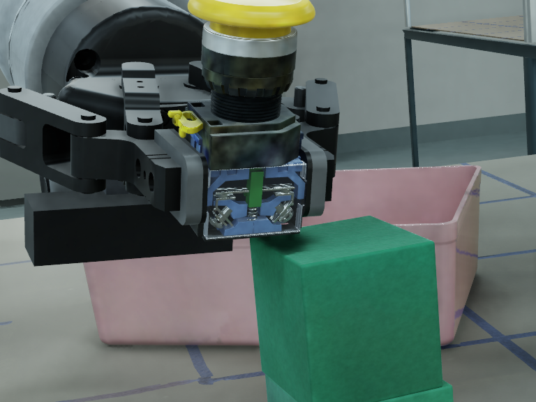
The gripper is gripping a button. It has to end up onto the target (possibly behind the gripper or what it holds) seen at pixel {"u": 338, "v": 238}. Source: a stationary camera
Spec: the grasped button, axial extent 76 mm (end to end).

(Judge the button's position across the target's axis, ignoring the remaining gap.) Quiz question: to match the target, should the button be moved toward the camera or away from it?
Away from it
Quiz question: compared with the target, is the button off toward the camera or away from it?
Toward it
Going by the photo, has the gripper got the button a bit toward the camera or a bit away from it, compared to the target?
A bit toward the camera, 11 mm.
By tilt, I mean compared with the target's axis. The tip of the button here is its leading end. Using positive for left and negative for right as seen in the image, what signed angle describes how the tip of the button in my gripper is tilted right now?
9°
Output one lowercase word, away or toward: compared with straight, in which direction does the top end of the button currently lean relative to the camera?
toward
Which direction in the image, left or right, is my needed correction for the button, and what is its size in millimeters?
Right, 32 mm
